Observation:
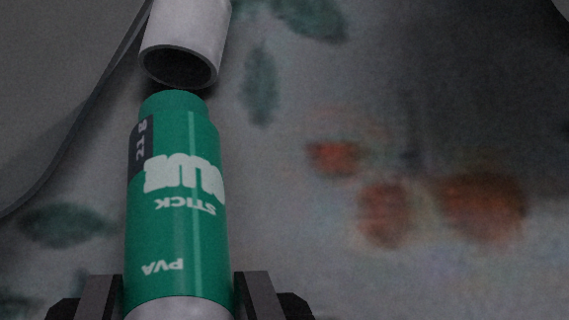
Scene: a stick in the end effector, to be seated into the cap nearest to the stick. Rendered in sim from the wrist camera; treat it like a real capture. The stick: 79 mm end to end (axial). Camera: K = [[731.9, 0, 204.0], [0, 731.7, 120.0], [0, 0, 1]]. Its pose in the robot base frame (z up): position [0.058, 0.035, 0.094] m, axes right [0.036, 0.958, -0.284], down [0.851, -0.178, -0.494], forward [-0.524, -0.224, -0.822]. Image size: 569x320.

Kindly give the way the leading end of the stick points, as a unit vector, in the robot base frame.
[-0.97, -0.08, -0.24]
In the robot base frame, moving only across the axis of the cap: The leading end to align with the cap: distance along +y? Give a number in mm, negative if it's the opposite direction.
-6
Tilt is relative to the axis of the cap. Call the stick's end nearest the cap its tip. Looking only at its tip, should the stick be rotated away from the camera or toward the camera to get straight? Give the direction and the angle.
Toward the camera, 21°
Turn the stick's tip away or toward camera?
toward
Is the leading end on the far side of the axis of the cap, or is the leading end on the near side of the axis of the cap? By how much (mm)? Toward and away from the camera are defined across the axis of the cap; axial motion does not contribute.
9 mm to the near side
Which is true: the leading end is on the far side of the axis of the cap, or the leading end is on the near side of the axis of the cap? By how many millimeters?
9 mm to the near side
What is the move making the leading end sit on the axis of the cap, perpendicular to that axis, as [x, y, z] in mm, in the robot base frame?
[-1.4, -5.8, -7.0]
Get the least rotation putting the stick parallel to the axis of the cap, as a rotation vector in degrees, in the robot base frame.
[3, 14, -18]
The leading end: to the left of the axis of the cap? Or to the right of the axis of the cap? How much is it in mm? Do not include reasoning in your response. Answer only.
2 mm right
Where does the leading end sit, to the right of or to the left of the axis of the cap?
Right
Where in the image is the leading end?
[173, 115]
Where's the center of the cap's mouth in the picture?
[177, 68]
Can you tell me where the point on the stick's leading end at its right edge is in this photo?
[208, 120]
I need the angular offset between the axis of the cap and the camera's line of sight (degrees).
60
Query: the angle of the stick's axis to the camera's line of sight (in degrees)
43
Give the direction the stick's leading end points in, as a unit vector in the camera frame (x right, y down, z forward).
[-0.04, -0.69, 0.72]
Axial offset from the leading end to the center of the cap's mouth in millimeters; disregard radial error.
20 mm
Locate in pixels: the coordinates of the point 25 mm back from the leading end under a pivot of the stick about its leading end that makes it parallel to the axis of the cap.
[152, 199]
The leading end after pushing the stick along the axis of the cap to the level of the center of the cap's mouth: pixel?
[189, 54]
